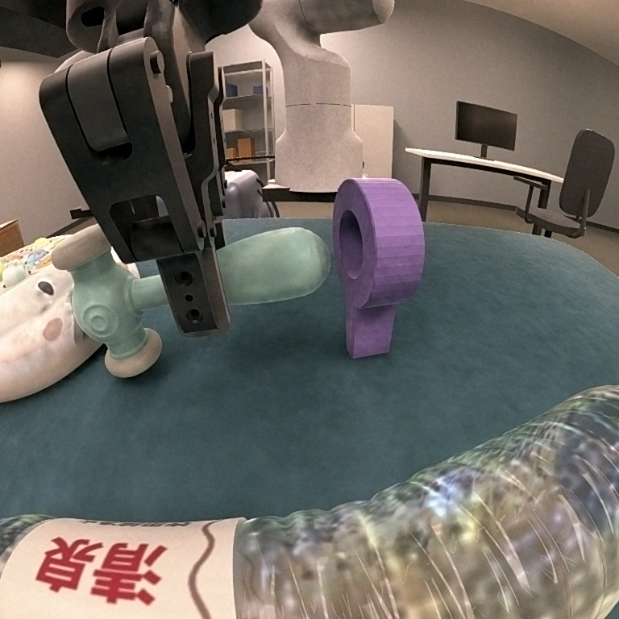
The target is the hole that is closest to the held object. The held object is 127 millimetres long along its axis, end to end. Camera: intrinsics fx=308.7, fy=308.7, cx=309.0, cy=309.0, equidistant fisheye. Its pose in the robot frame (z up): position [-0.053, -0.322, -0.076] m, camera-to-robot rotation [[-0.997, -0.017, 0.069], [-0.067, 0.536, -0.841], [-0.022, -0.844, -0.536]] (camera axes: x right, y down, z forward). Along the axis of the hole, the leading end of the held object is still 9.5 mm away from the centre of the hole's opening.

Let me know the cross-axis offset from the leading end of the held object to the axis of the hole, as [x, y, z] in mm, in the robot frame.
[0.1, -0.5, 4.4]
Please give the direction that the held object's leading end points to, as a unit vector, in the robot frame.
[-0.97, -0.24, 0.10]
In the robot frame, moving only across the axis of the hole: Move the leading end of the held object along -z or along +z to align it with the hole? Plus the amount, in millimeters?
4 mm +z
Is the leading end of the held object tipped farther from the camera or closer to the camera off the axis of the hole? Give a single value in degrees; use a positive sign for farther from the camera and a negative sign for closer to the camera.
-4
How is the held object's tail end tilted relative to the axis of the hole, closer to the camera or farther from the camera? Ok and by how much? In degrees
4° farther
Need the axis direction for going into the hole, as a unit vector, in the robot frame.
[-0.96, -0.27, 0.00]
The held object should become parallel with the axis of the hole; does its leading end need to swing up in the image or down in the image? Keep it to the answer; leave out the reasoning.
down
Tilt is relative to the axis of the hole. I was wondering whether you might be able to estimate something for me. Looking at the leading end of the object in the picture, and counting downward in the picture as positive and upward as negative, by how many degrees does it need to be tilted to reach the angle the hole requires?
+5°
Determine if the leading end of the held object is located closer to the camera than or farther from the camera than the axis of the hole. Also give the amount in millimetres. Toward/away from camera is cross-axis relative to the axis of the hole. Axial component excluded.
1 mm farther
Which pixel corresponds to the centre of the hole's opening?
[349, 244]
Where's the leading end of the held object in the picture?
[329, 255]
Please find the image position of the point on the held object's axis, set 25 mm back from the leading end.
[274, 265]
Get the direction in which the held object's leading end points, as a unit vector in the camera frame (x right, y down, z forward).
[0.98, -0.20, 0.08]
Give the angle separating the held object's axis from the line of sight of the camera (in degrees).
80
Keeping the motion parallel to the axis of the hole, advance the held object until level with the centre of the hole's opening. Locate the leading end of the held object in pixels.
[349, 253]
